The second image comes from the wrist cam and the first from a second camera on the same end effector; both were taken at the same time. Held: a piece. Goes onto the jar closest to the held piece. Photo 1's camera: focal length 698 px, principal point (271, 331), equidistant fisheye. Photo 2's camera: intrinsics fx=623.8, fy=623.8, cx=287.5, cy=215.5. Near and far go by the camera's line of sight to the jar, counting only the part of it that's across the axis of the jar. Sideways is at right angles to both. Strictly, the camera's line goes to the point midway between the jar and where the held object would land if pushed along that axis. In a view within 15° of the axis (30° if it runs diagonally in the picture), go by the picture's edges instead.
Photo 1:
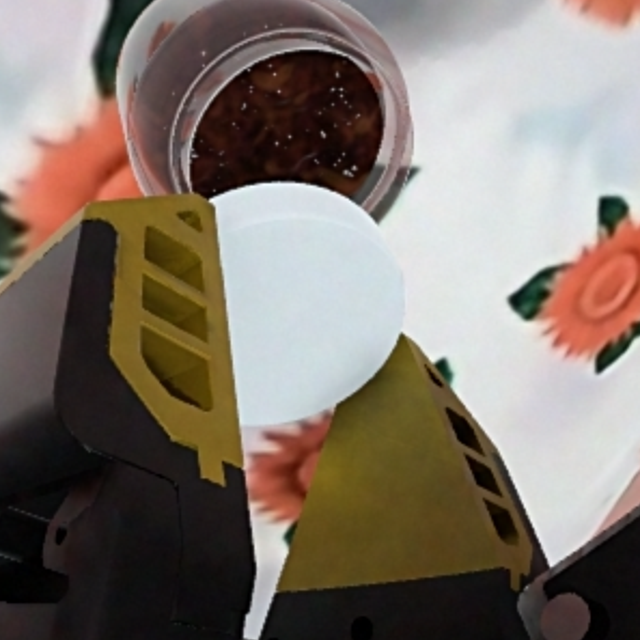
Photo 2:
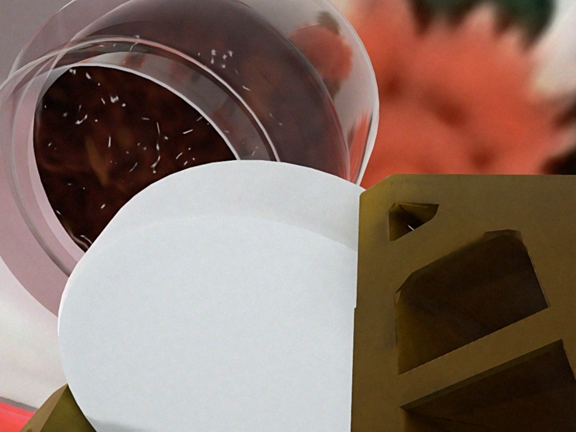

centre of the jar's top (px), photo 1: (303, 161)
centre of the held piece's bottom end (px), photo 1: (267, 299)
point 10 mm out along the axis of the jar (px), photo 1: (319, 180)
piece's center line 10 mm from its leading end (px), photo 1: (277, 329)
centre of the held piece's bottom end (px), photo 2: (271, 336)
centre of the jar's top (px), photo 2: (112, 218)
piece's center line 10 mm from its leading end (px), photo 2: (255, 385)
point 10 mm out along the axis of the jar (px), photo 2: (77, 248)
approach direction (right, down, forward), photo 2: [0.26, -0.41, 0.87]
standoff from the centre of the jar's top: 5 mm
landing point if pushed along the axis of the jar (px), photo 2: (281, 315)
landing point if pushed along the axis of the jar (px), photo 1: (260, 286)
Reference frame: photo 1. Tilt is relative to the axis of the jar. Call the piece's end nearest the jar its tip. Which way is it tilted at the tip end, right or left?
right
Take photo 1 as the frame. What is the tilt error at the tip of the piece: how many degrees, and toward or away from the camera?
2° toward the camera
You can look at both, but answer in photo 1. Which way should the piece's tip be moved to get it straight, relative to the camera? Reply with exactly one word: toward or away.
away
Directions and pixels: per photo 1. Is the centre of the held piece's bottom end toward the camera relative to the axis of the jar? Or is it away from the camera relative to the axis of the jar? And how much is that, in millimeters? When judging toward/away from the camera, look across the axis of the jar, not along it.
away, 20 mm
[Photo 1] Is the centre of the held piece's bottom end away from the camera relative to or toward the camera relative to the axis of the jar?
away
